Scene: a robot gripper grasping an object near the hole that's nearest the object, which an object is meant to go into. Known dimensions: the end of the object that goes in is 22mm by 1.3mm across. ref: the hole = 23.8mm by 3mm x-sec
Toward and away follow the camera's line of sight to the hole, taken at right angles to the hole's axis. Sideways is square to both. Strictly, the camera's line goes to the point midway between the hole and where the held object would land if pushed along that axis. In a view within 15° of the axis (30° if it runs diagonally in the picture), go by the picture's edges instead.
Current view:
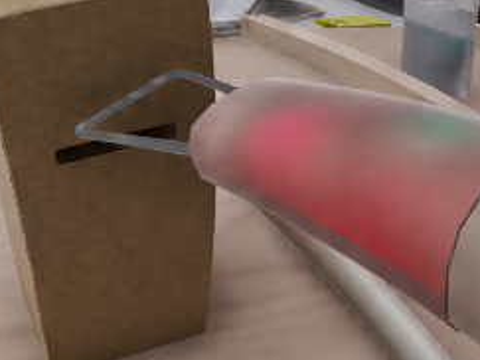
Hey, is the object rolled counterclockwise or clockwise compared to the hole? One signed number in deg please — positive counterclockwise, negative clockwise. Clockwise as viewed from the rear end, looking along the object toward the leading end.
17
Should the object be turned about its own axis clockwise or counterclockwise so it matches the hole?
clockwise
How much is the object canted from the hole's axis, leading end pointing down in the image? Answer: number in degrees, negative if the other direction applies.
9
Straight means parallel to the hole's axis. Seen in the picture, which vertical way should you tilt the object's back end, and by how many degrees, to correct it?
Down, 9°
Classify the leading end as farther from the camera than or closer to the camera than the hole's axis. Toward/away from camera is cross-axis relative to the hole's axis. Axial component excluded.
closer
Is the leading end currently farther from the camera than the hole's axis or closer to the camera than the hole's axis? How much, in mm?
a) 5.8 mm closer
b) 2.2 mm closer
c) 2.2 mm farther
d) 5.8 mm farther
a
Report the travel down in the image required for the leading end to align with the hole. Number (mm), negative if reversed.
6.5
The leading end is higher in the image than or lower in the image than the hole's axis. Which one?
higher
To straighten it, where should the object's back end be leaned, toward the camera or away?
It should be leaned away from the camera.
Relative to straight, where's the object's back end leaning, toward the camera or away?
It's leaning toward the camera.
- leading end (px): (124, 100)
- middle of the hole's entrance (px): (118, 142)
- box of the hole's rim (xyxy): [53, 121, 177, 166]
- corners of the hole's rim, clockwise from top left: (53, 150), (176, 121), (177, 137), (56, 166)
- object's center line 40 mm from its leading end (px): (272, 137)
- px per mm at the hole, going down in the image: 5.5
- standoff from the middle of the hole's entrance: 2.6 mm
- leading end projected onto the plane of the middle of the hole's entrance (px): (118, 95)
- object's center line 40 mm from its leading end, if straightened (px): (270, 225)
